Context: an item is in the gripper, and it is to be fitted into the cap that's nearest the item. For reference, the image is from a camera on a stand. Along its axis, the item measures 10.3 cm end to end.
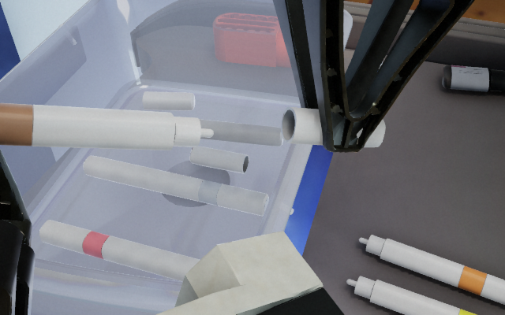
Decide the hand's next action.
Shift the item 4.7 mm up in the image and 6.6 mm closer to the camera. Then push it straight in.
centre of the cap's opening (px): (288, 125)
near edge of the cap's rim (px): (294, 125)
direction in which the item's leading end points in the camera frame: [0.93, 0.03, 0.38]
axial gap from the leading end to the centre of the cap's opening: 25.7 mm
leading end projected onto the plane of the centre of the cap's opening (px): (280, 137)
